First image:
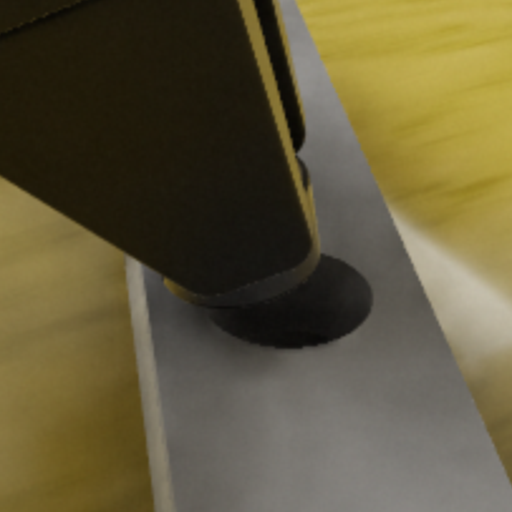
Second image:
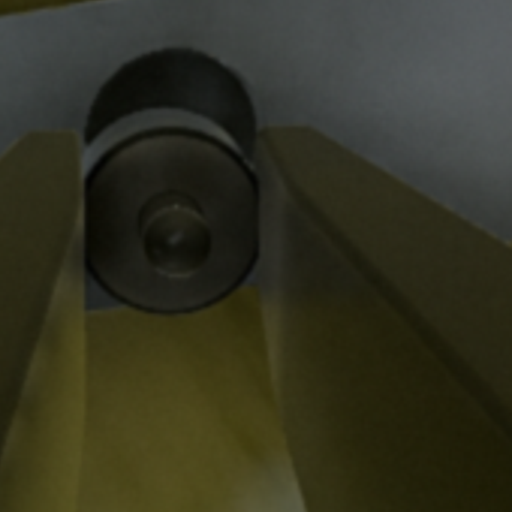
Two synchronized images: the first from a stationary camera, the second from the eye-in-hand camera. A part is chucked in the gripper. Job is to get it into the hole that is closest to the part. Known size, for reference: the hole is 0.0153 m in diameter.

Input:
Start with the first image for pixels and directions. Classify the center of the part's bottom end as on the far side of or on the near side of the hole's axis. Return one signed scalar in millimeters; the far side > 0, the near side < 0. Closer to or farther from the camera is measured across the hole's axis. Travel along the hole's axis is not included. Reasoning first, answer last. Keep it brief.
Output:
Leading end at [241, 262], hole at [287, 295]
Gap along the axis ≈ 2.5 mm
Pushed straight in, it lands at [241, 286]
Its miss has a component of 9.2 px to the far side
Scale that way ≈ 6.41 px/mm
Offset = 9.2 / 6.41 = 1.4 mm
Final answer: 1.4
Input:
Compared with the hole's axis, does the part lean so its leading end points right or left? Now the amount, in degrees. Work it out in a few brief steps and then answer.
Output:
Leading end at [241, 262]
10 mm back along its center line: [224, 168]
If it were straight, that would be at [239, 165]
The difference has a component of 15.2 px left
At about 11.38 px/mm, that's 15.2 / 11.38 = 1.3 mm
Its rear end leans asin(1.3 / 10) = 7° that way, so its leading end points right
Final answer: right, 7°
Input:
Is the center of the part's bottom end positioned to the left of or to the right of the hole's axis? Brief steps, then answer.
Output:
Leading end at [241, 262], hole at [287, 295]
Gap along the axis ≈ 2.5 mm
Pushed straight in, it lands at [241, 286]
Its miss has a component of 45.6 px left
Scale that way ≈ 11.08 px/mm
Offset = 45.6 / 11.08 = 4.1 mm
Final answer: left
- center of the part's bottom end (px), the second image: [162, 194]
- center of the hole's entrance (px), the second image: [177, 141]
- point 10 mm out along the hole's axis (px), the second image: [184, 151]
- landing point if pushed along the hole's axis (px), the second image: [160, 191]
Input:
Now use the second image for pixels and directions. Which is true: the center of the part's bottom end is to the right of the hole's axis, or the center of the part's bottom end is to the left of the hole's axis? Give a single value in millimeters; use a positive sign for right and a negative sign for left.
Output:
-1.4
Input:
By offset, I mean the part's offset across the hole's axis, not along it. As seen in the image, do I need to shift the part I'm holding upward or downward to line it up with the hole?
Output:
upward
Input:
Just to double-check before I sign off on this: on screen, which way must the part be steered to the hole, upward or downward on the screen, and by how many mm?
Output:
Upward, 4.1 mm
